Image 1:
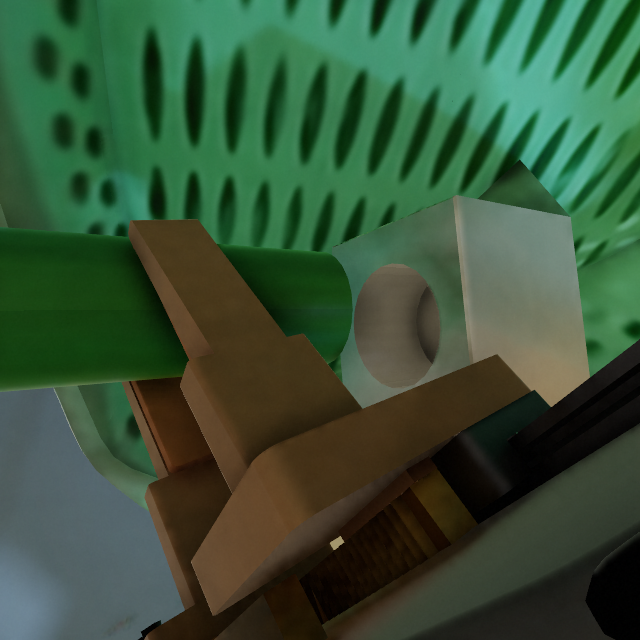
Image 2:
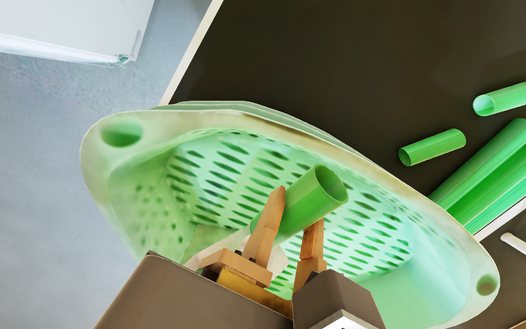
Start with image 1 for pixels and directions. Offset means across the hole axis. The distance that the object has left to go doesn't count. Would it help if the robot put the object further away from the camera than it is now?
No

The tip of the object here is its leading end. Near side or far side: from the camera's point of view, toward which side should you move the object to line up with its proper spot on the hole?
Near side

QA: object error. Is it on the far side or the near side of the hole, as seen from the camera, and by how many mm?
Far side, 12.0 mm

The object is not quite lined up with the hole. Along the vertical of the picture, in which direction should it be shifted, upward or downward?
Downward

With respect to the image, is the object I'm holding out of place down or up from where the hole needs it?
up

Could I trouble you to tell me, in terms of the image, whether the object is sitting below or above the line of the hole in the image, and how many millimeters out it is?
Above, 5.3 mm
